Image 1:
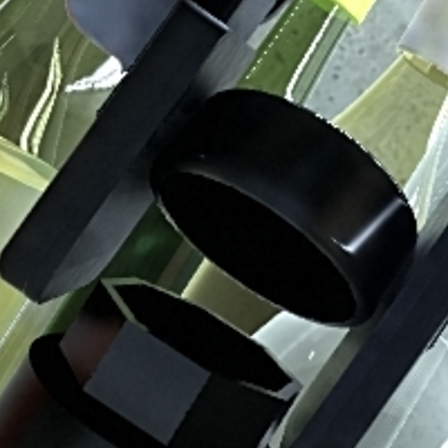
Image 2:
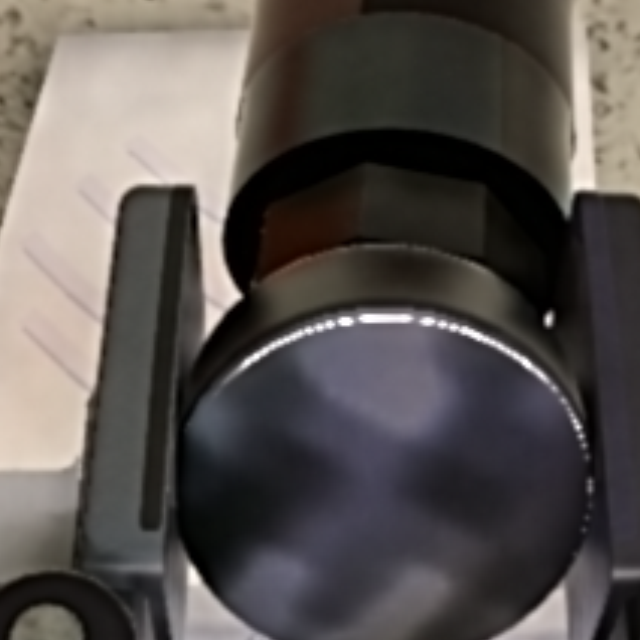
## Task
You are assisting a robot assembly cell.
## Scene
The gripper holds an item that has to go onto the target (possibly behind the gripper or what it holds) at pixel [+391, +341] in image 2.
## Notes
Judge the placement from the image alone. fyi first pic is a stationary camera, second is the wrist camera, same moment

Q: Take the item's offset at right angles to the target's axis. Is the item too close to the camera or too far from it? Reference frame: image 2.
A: Too close
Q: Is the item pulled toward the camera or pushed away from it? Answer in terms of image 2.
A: pulled
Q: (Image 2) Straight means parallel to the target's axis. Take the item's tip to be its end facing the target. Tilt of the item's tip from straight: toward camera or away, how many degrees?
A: Away, 26°
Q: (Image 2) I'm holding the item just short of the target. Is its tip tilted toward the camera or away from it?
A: Away from the camera.
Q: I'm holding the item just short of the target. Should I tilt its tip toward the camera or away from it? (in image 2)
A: Toward the camera.
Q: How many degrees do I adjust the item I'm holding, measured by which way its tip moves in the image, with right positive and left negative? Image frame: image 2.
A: 3°
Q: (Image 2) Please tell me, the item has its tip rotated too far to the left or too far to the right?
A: Too far to the left.
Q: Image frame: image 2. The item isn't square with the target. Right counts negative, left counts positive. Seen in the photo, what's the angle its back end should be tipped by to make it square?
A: 3°
